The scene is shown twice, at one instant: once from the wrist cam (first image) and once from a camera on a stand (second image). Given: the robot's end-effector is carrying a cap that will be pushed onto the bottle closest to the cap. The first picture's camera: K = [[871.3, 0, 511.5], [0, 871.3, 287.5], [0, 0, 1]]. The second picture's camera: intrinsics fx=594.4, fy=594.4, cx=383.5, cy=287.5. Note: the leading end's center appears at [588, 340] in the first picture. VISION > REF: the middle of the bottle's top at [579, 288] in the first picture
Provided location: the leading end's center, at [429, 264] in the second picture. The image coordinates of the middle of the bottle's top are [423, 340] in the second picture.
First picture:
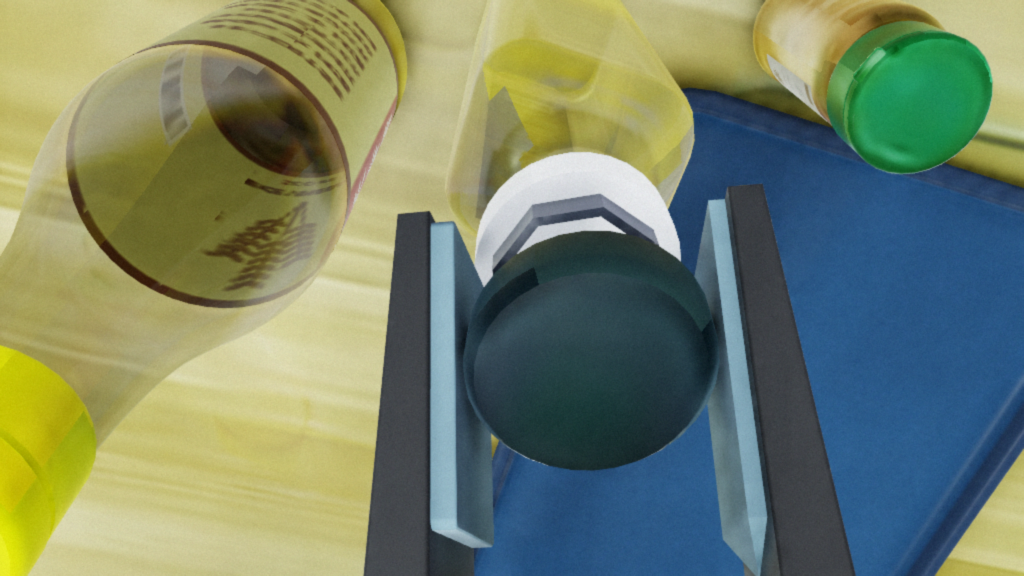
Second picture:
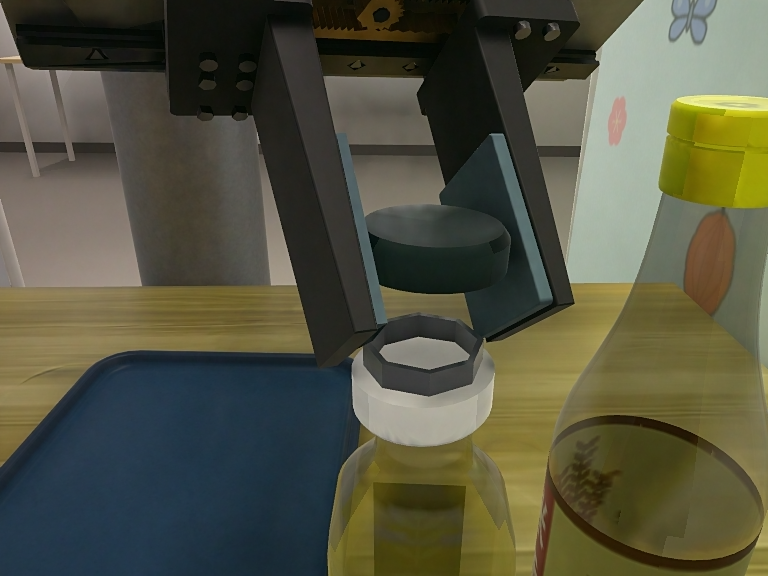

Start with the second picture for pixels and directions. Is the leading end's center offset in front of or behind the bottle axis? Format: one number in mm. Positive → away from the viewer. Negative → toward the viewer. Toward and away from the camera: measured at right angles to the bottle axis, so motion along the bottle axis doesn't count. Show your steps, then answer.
The second picture: leading end at [429, 264], bottle at [423, 340]
The first picture: leading end at [588, 340], bottle at [579, 288]
Let g be the gap along the axis, d the offset away from the second picture's camera, and s the offset to the right in the second picture
s ≈ 0.8 mm
In the second picture it looks 15.5 mm out along the axis: 0.87 g + 0.5 d = 15.5
In the first picture it looks 6.9 mm out along the axis: 0.46 g + 0.78 d - 0.42 s = 6.9
Solving: g = 18.9 mm, d = -1.9 mm
So: -1.9

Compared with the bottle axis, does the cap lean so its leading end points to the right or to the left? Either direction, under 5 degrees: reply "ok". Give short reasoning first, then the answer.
Leading end at [429, 264]
10 mm back along its center line: [433, 218]
If it were straight, that would be at [430, 218]
The difference has a component of 2.8 px to the right
At about 5.01 px/mm, that's 2.8 / 5.01 = 0.6 mm
Its rear end leans asin(0.6 / 10) = 3° that way, so its leading end points to the left
So: ok

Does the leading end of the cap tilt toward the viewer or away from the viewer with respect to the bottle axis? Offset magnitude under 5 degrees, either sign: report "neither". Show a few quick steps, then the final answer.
If it were straight, the cap would be seen about 67° from end-on
It's seen about 68° from end-on
Its rear end leans 68 - 67 = 1° away from the viewer, so its leading end points toward the viewer
So: neither
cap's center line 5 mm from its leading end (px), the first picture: [589, 360]
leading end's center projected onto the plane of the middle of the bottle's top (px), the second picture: [426, 344]
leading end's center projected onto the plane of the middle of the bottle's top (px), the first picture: [579, 277]
